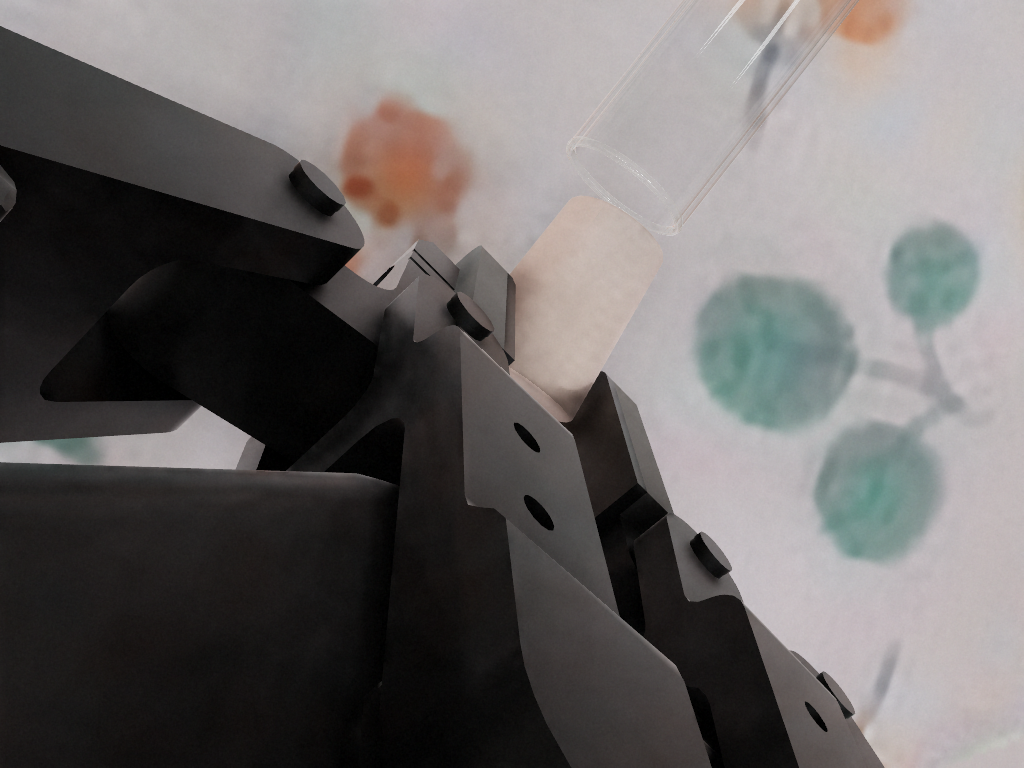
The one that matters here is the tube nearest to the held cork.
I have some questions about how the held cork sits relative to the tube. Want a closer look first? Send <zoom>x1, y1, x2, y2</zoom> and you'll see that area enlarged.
<zoom>410, 30, 820, 440</zoom>
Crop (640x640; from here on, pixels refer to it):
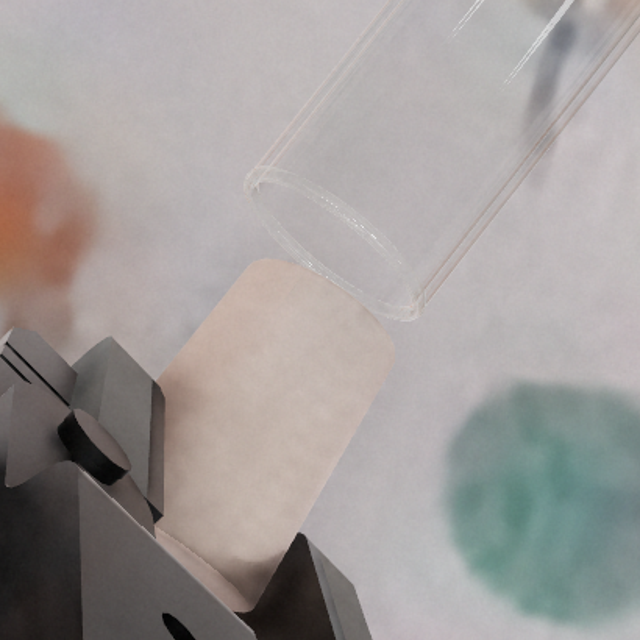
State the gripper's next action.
Swing the held cork's rear end 4° to the left and 6° away from the viewer, pivoting on its leading end. Move the held cork 3 mm to the left and 4 mm toward the viewer. Then slide it straight in.
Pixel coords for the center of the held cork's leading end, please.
(323, 312)
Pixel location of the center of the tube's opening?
(329, 250)
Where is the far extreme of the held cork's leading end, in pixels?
(304, 335)
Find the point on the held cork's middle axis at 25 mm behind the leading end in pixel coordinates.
(170, 535)
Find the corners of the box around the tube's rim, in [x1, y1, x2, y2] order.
[252, 185, 409, 313]
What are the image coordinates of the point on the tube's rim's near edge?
(347, 226)
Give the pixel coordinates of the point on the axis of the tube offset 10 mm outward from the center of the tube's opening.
(260, 338)
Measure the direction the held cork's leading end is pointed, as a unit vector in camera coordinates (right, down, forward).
[0.56, -0.81, 0.16]
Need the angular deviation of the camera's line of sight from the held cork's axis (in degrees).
70°
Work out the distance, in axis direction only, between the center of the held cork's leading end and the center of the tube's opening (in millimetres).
4 mm
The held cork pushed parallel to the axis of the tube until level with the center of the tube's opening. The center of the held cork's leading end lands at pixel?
(347, 281)
